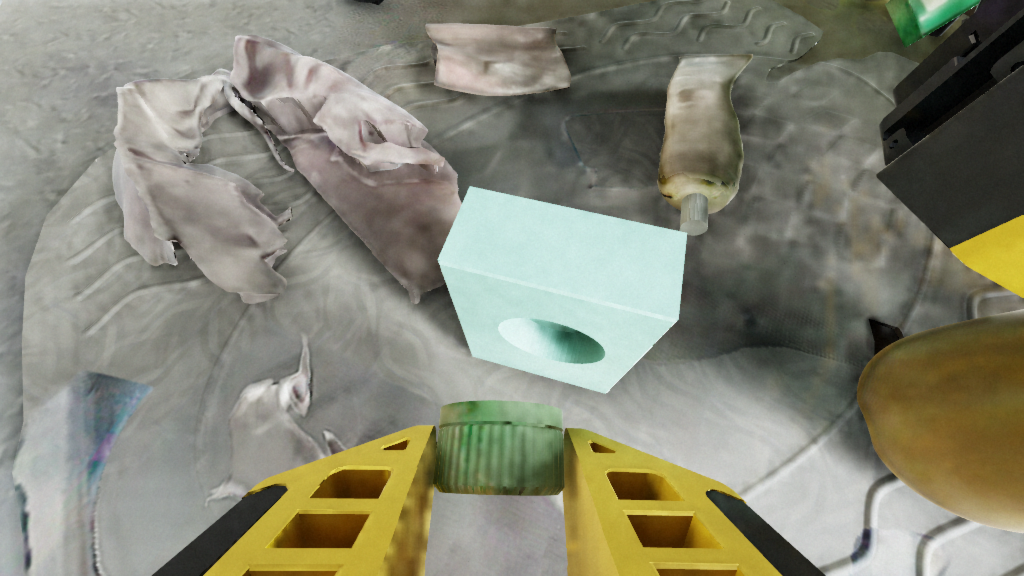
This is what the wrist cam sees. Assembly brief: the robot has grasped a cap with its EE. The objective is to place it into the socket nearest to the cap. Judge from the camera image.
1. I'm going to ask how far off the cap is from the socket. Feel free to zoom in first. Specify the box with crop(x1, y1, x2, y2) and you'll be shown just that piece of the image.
crop(270, 186, 660, 576)
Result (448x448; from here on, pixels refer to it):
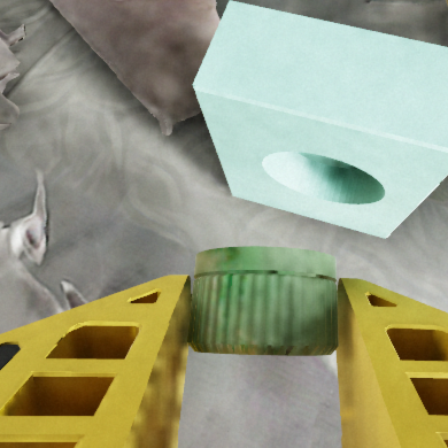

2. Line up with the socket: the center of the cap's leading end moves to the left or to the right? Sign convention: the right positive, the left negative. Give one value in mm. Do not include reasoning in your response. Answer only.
7.4

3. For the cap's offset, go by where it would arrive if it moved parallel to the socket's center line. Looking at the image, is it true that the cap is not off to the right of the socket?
Yes

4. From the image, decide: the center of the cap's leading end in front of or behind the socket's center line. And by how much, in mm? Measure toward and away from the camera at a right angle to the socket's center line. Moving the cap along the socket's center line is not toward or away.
In front, 7.7 mm

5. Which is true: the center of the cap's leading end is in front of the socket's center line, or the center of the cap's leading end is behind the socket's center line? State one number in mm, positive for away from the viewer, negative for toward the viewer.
-7.7

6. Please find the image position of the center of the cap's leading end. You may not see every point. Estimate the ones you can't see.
(266, 259)

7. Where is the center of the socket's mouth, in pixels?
(321, 180)

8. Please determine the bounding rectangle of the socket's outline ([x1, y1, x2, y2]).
[262, 151, 385, 204]

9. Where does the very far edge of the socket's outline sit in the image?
(315, 197)

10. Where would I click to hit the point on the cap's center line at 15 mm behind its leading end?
(263, 340)

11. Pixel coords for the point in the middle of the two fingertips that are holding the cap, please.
(264, 290)

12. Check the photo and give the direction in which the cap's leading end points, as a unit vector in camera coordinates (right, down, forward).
[0.02, -0.89, 0.45]

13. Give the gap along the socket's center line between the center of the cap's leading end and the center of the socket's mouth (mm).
22.5 mm

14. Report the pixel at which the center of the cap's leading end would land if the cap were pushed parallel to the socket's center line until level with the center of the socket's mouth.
(294, 160)

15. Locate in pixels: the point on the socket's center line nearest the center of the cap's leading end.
(298, 274)

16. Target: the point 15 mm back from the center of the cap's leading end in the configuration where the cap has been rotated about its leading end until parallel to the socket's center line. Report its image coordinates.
(243, 337)
